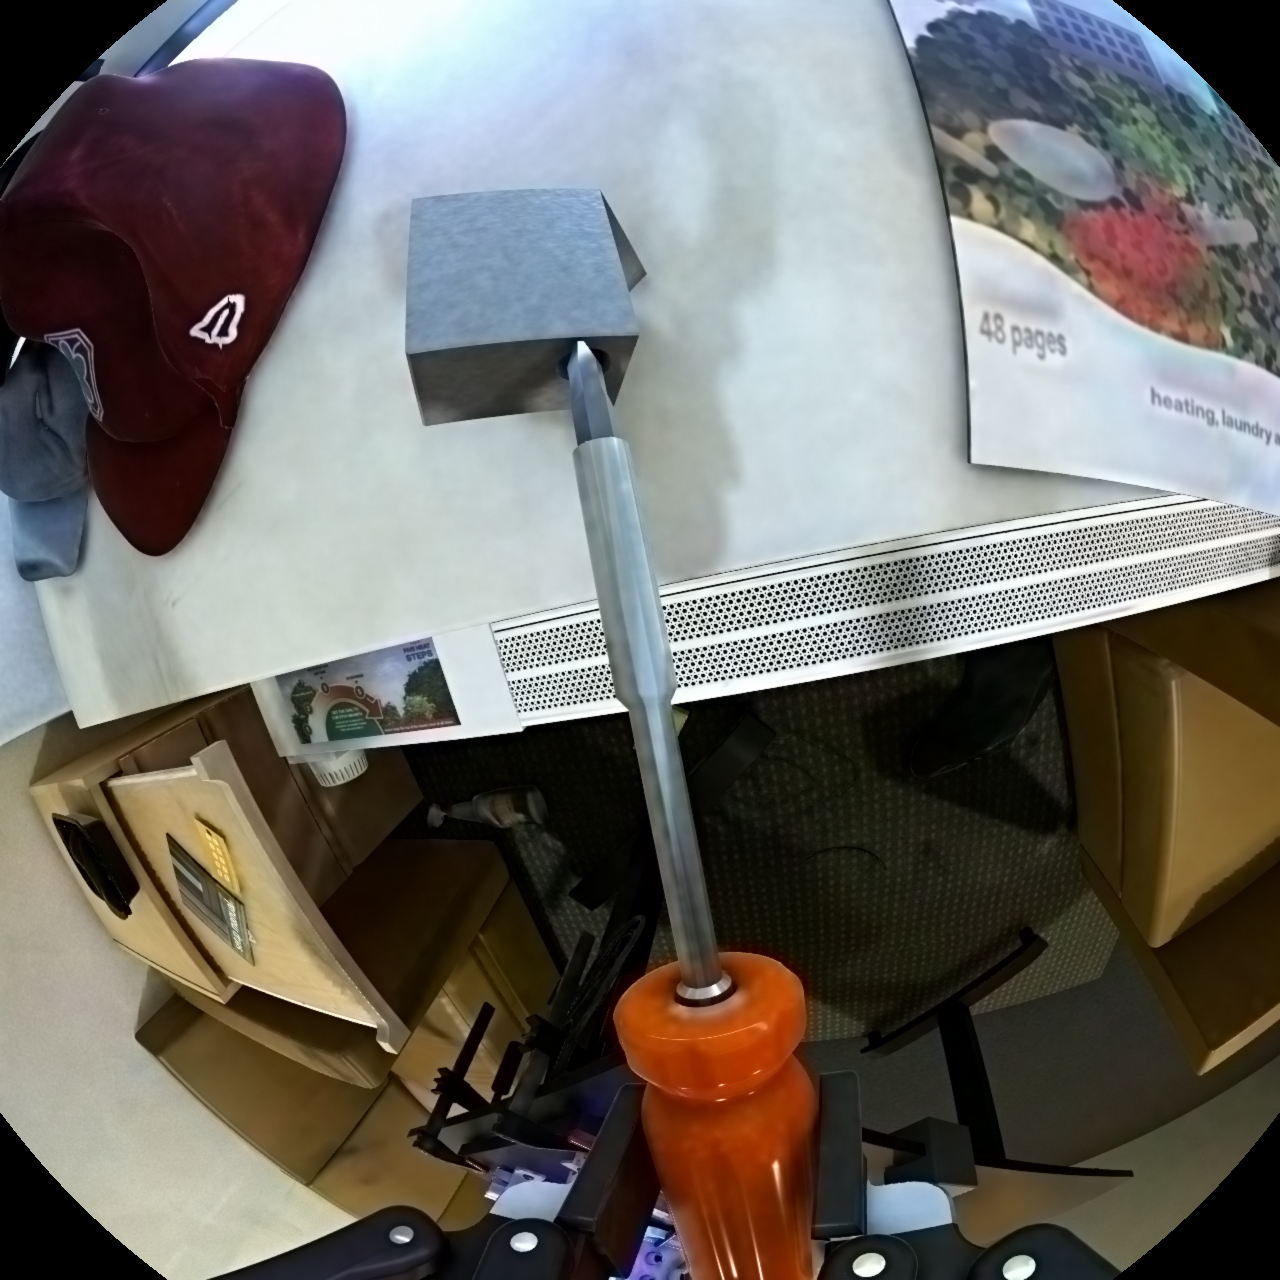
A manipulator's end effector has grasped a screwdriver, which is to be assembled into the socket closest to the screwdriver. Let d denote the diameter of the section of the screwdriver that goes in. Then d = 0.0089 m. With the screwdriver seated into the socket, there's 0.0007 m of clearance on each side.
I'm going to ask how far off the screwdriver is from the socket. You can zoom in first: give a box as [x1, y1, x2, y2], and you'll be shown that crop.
[460, 200, 740, 480]
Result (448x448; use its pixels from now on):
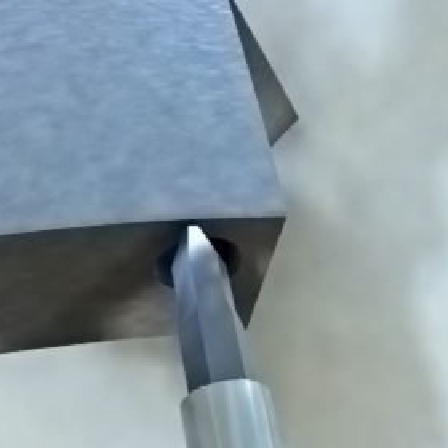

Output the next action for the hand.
Move the screwdriver 8.5 mm farther from the camera. Then push it straight in.

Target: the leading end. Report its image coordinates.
(192, 230)

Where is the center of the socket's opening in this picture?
(198, 264)

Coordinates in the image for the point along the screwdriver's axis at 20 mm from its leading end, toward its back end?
(221, 387)

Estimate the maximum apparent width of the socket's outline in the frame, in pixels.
90 px

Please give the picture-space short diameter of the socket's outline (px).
50 px

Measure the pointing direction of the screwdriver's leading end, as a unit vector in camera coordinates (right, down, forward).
[-0.19, -0.98, 0.12]

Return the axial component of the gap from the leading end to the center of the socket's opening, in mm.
1.4 mm

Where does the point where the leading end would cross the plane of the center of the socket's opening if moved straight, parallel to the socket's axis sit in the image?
(190, 221)
